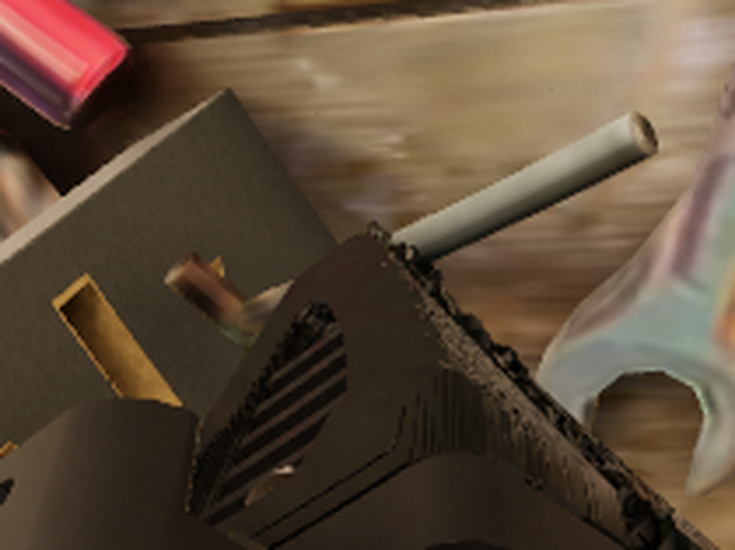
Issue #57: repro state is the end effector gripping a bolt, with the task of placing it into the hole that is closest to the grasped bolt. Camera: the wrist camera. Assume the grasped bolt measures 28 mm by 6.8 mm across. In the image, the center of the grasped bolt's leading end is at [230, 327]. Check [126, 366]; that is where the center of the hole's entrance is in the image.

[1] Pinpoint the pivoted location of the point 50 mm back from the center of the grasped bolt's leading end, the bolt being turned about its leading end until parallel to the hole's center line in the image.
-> [483, 215]
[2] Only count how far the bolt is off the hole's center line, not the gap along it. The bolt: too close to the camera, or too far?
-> Too far
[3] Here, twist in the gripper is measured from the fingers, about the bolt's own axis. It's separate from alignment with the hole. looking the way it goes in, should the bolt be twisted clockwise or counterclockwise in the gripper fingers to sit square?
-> counterclockwise
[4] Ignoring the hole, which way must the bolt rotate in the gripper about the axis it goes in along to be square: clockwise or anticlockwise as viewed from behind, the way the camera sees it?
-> anticlockwise
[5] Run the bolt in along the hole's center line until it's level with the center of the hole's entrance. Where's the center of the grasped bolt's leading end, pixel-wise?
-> [156, 356]
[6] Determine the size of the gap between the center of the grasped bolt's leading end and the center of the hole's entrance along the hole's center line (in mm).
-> 19 mm
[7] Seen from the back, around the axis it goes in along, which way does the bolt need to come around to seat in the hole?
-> Clockwise
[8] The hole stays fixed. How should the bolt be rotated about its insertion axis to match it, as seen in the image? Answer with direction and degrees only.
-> clockwise 15 degrees
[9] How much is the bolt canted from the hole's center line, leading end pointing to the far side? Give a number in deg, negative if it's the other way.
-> 7
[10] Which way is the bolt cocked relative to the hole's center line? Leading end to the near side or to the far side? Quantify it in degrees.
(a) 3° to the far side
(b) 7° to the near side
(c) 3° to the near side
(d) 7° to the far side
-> d
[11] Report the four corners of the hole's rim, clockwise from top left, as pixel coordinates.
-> [57, 308], [89, 280], [192, 420], [164, 452]
